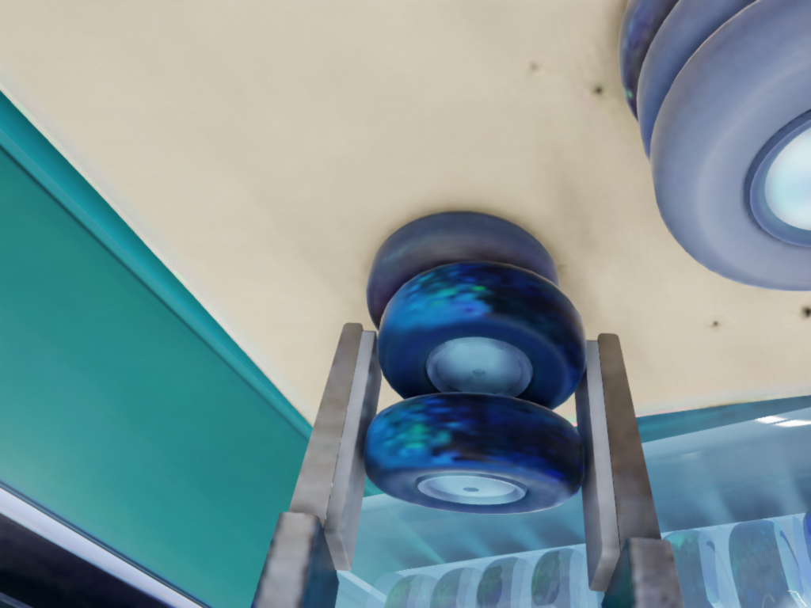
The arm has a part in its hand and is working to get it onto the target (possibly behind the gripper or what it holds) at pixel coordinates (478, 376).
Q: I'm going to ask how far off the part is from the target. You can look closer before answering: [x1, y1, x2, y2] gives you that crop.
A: [300, 160, 650, 510]
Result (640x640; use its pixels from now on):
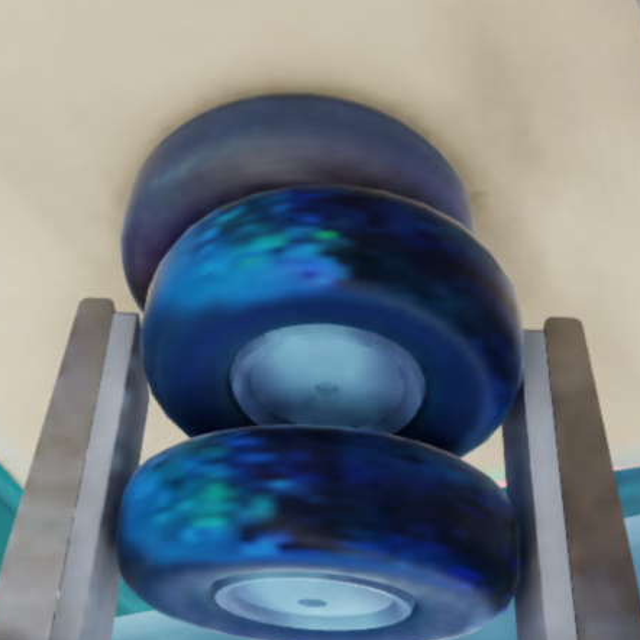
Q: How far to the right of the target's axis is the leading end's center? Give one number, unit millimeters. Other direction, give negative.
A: -0.2
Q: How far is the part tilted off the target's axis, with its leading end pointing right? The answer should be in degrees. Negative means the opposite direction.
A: -1
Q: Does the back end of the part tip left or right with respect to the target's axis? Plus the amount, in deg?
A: Right, 1°
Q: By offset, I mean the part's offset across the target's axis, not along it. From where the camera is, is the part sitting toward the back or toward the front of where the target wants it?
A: back
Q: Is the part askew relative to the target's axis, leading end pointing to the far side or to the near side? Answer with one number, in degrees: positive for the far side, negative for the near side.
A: -14
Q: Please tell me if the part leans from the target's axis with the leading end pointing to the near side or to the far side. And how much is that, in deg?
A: Near side, 14°
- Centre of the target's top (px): [326, 396]
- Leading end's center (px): [318, 484]
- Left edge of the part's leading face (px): [140, 472]
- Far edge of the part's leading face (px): [313, 539]
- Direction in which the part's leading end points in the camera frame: [0.09, -0.87, 0.48]
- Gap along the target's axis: 6.9 mm
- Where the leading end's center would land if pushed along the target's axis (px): [321, 435]
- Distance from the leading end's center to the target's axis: 7.6 mm
